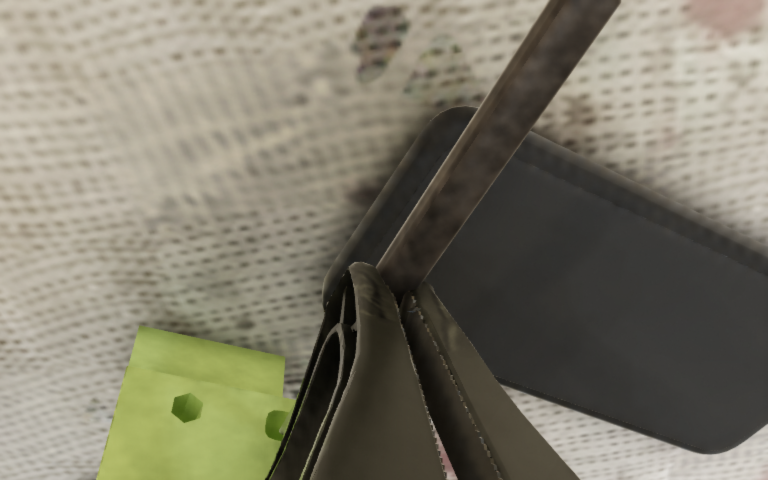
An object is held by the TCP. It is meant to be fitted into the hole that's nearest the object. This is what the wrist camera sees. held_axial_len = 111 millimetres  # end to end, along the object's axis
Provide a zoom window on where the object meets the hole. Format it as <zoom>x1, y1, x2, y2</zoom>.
<zoom>230, 380, 330, 480</zoom>
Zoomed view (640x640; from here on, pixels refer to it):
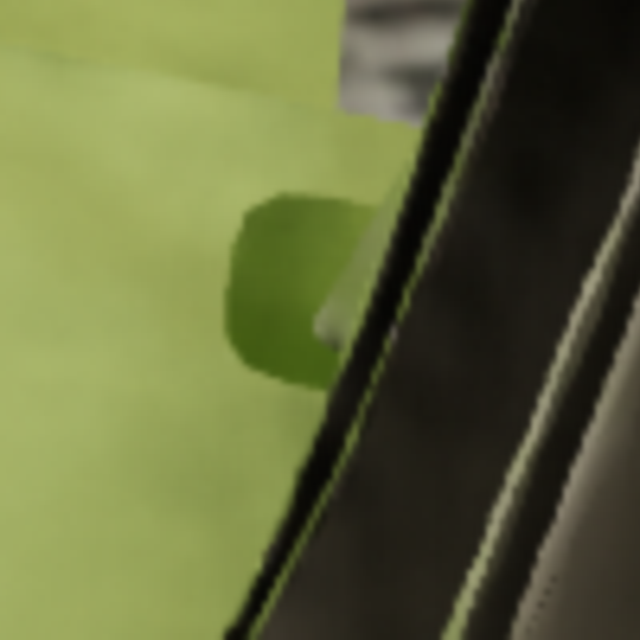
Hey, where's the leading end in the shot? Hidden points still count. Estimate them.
(390, 342)
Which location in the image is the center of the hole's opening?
(350, 297)
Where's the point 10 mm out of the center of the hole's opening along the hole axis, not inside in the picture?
(429, 172)
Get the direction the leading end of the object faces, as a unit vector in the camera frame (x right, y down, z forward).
[-0.43, 0.68, 0.60]
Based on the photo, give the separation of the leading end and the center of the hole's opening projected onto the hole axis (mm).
3.2 mm
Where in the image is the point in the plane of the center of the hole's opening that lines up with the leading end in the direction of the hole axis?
(365, 381)
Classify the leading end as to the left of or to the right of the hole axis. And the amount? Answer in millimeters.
right, 0.8 mm
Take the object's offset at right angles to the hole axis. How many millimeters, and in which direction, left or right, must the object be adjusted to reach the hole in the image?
0.8 mm, left
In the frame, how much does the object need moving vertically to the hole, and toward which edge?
2.9 mm, toward the top edge
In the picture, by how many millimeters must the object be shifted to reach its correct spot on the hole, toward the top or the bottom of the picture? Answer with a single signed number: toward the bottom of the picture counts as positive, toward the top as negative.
-2.9 mm
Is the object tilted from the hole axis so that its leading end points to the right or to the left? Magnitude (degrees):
left, 5.1°
